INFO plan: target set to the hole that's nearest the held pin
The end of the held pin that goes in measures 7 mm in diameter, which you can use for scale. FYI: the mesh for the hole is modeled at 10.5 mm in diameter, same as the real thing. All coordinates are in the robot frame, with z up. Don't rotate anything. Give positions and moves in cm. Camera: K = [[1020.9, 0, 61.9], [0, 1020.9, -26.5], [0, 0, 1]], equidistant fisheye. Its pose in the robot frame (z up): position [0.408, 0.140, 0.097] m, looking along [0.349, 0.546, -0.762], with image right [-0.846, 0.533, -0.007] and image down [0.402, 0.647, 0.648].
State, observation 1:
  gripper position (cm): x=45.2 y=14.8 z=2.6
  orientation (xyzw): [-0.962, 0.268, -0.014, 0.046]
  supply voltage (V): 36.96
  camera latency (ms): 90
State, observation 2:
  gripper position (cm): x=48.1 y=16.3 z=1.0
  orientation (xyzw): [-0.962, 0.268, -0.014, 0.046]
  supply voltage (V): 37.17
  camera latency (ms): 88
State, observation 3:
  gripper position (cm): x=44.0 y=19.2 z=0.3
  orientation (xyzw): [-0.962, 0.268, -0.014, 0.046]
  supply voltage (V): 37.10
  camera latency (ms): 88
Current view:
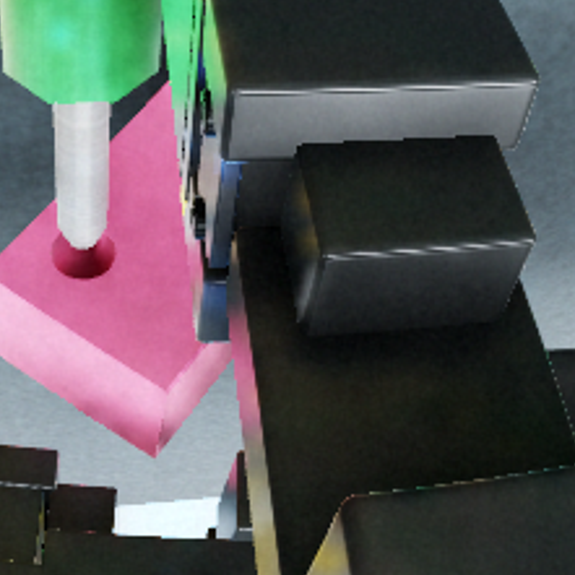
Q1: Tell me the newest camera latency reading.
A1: 88 ms

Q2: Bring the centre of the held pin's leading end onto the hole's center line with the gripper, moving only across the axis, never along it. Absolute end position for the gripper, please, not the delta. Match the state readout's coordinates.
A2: x=44.0 y=19.2 z=-0.6
